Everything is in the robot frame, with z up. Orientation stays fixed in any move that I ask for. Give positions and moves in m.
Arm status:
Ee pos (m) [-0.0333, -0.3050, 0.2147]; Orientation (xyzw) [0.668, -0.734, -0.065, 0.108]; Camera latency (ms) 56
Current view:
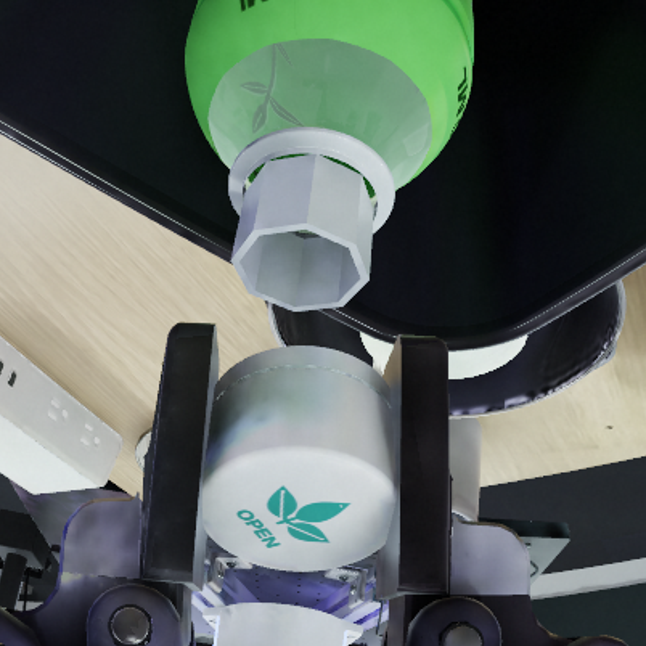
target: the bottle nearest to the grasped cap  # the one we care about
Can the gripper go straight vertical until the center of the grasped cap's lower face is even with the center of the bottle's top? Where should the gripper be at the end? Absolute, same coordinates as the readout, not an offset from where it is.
[-0.0333, -0.3050, 0.1875]
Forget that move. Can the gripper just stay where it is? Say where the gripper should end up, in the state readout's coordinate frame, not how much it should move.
[-0.0333, -0.3050, 0.2147]
